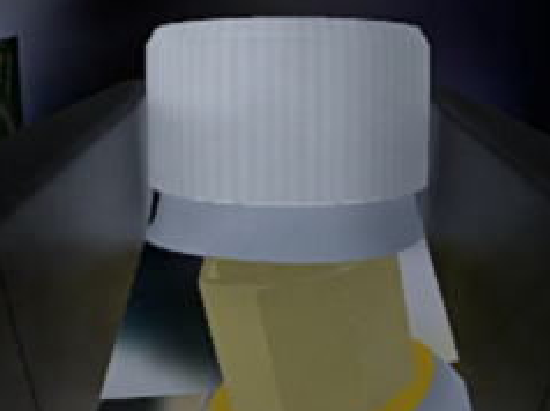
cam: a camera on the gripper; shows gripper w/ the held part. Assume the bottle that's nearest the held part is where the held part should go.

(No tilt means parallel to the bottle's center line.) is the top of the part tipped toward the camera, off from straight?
no

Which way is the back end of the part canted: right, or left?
It's canted right.

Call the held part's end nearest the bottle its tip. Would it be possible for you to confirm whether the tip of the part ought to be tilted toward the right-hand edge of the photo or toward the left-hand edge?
It ought to be tilted toward the right-hand edge.

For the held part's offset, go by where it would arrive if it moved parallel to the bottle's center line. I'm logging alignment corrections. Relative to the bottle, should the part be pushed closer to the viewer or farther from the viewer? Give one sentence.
It should be pushed farther from the viewer.

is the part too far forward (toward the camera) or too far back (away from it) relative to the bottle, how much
too far forward, 11.7 mm

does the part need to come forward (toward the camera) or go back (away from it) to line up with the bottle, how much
back, 11.7 mm
